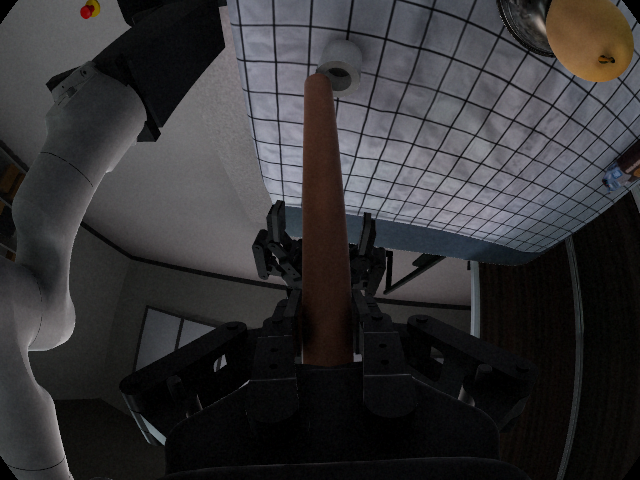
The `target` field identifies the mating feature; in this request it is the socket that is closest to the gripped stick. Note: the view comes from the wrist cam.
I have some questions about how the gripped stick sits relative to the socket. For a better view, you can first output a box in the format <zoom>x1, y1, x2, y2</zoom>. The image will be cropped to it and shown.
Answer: <zoom>280, 40, 390, 150</zoom>
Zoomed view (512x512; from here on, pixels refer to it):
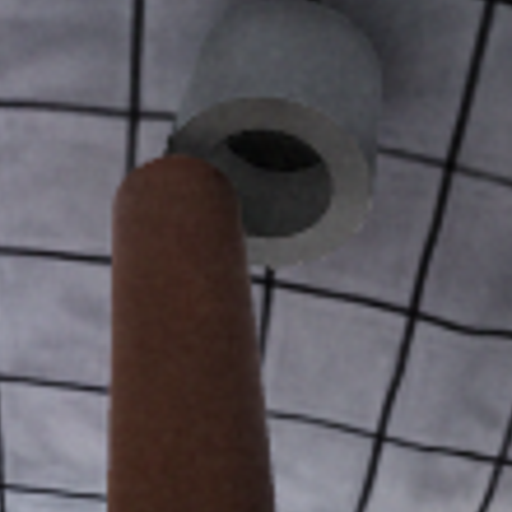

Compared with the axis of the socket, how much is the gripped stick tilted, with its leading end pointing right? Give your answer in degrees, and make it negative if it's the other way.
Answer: -9

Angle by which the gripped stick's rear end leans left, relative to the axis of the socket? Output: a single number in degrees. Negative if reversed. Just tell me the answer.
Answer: -9

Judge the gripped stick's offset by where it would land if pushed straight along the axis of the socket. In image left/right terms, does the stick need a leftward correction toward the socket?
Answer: No

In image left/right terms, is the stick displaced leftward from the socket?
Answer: Yes

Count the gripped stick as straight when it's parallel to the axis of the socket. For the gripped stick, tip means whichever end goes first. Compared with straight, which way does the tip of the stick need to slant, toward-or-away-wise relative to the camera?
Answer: Toward the camera

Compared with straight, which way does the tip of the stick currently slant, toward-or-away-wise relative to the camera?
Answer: Away from the camera

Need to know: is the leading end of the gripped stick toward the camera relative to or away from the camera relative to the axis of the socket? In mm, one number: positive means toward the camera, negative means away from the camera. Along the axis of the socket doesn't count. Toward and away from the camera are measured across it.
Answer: -8

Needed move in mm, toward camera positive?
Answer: 8 mm
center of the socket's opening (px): (265, 185)
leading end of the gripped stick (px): (176, 204)
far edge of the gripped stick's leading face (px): (165, 253)
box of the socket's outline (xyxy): [198, 129, 332, 238]
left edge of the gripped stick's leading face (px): (113, 196)
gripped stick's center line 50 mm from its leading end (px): (181, 346)
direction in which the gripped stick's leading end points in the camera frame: [-0.02, -0.90, 0.43]
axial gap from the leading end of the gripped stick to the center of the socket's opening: 3 mm
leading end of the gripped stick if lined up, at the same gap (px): (264, 191)
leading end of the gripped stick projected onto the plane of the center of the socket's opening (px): (178, 197)
